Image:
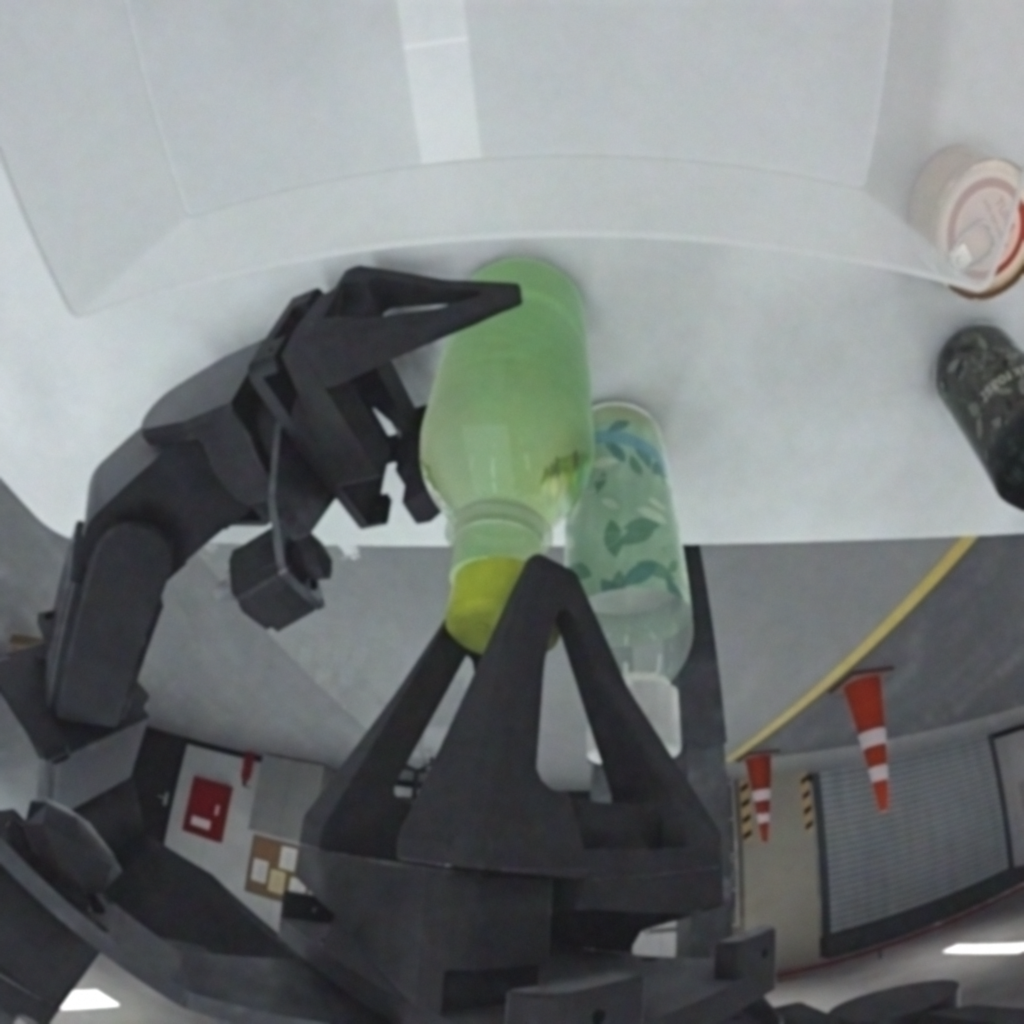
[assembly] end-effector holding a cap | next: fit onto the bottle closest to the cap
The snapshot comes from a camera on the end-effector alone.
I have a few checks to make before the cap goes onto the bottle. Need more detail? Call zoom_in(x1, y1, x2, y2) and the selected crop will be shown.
zoom_in(400, 490, 640, 730)
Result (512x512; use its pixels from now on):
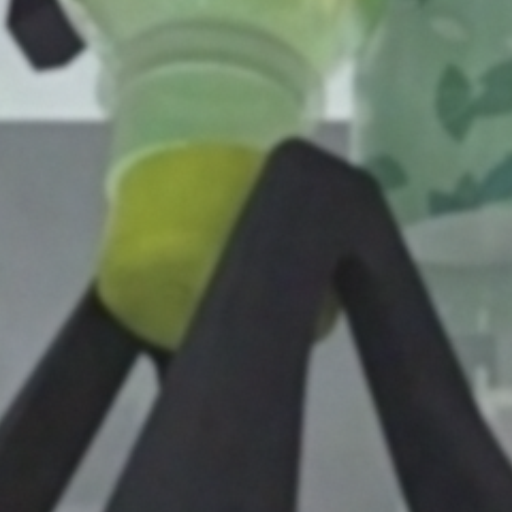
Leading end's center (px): [232, 216]
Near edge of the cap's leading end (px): [240, 145]
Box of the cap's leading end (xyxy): [115, 142, 352, 277]
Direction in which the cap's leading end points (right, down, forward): [0.14, -0.74, 0.66]
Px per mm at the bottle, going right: 7.5
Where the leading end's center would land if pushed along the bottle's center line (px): [235, 177]
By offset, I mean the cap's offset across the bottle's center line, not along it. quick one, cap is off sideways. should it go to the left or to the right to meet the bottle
to the left
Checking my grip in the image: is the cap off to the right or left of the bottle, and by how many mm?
Right, 4 mm
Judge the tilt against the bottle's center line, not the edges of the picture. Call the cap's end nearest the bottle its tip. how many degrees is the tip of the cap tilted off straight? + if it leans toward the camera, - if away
-3°
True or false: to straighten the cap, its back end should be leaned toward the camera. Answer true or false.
false
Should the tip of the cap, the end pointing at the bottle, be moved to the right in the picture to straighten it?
No
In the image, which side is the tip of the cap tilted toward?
Right
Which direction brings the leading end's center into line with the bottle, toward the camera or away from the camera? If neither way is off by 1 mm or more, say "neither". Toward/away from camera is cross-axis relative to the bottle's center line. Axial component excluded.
Away
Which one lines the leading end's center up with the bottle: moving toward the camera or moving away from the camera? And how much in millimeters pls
Away, 6 mm
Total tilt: 6 degrees
